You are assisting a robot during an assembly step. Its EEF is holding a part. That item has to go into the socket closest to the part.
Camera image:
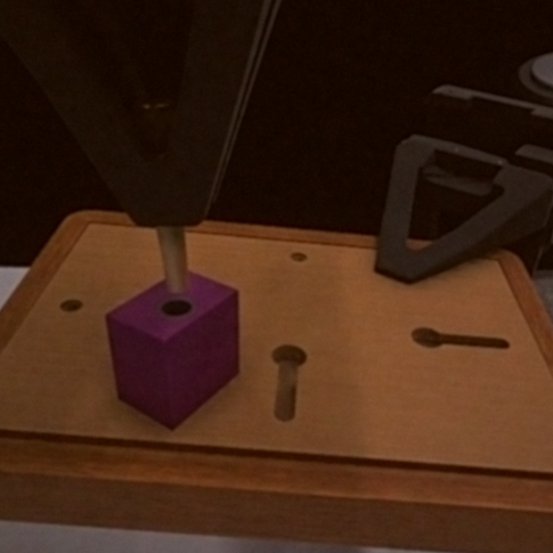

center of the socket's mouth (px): (176, 307)
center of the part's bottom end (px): (178, 287)
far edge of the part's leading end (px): (178, 282)
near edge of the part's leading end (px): (178, 292)
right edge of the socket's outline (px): (192, 306)
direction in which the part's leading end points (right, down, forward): [0.02, 0.88, 0.48]
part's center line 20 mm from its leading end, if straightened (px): (172, 206)
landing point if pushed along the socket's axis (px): (180, 307)

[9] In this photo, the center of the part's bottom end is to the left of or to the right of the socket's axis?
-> right

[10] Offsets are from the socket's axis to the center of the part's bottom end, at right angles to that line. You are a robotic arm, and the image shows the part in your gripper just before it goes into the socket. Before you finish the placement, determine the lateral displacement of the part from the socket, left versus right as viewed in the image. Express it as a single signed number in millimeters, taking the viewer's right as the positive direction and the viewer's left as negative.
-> +0.8 mm

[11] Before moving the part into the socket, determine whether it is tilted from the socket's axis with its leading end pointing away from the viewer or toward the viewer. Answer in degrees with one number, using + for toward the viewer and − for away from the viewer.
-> 5

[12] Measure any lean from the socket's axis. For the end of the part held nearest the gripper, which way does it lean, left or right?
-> left
